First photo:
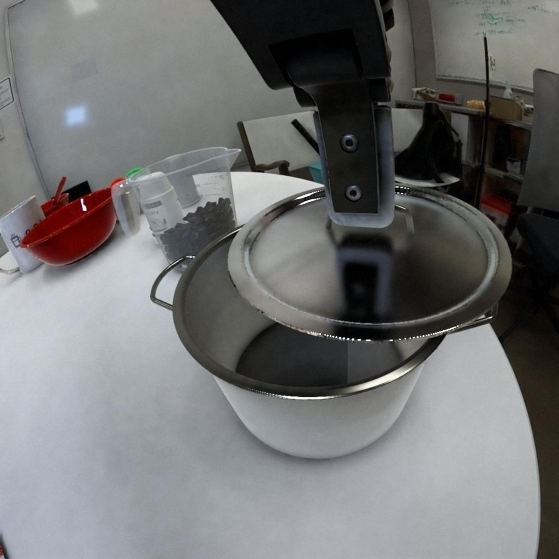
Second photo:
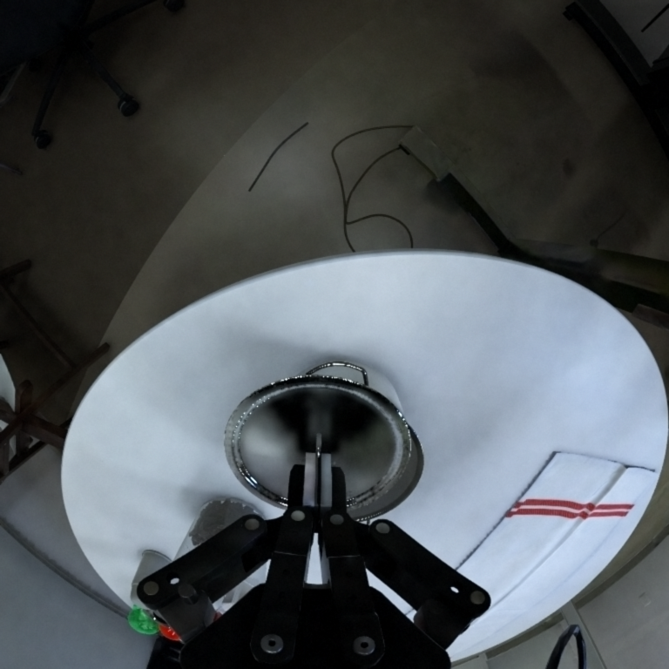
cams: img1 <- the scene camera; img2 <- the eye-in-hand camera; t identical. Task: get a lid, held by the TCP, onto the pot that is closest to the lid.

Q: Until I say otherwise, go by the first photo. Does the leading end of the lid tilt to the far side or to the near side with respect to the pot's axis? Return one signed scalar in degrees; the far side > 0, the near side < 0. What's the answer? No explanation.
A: 0
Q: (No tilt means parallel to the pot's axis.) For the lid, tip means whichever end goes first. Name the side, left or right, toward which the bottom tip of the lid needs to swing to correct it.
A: left
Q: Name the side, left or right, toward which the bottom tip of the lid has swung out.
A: right
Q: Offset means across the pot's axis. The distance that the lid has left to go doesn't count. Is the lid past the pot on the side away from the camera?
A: Yes
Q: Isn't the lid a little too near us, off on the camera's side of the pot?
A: No
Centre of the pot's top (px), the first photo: (311, 264)
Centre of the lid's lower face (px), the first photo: (369, 235)
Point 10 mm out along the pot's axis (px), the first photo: (309, 239)
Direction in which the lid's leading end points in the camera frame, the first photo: [0.19, 0.78, 0.59]
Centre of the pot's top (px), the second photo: (342, 472)
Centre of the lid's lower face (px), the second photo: (317, 453)
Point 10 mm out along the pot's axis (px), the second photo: (342, 484)
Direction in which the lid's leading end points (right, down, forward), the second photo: [-0.02, -0.36, 0.93]
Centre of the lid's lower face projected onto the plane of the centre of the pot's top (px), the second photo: (317, 448)
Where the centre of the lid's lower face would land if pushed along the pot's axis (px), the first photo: (368, 246)
